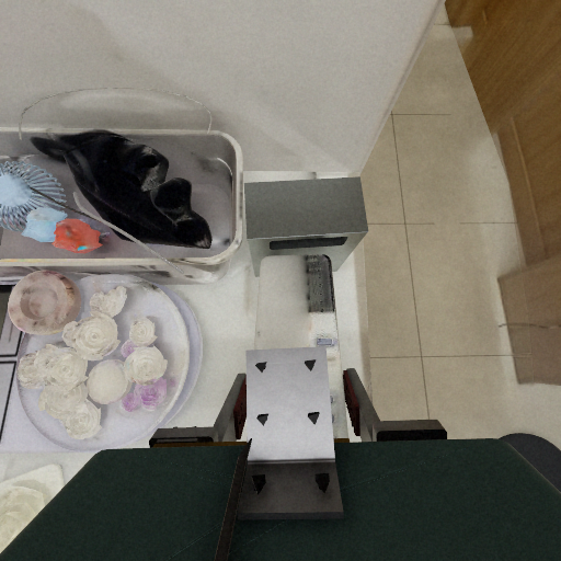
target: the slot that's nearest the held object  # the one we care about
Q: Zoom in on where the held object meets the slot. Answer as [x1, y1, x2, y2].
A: [200, 190, 390, 380]
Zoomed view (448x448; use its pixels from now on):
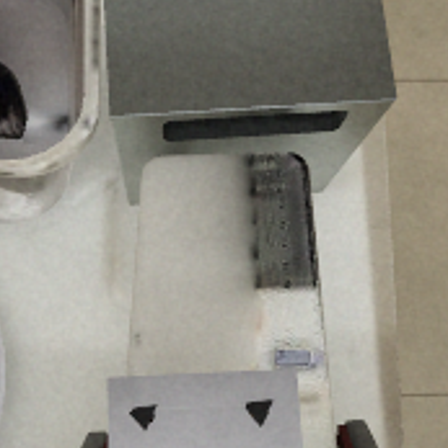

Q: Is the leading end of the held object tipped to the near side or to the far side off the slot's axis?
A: Far side

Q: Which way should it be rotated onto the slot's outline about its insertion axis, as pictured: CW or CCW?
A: CW

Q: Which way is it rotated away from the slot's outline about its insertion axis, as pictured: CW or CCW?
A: CCW

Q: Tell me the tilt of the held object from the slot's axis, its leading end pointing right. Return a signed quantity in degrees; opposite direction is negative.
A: 3

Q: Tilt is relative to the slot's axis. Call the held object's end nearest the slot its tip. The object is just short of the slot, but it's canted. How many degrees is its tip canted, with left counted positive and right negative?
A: -3°

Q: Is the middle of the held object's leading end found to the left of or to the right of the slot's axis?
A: Left

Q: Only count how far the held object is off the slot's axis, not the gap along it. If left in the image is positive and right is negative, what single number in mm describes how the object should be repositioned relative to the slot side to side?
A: -10.3 mm

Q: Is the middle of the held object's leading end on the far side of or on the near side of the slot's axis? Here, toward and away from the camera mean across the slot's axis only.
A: Far side
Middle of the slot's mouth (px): (253, 126)
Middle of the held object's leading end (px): (224, 164)
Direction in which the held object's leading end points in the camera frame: [0.01, -0.85, 0.53]
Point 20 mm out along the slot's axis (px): (260, 189)
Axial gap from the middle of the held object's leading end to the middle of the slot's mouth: 5.2 mm
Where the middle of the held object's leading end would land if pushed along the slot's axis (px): (223, 150)
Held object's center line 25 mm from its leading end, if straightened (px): (231, 237)
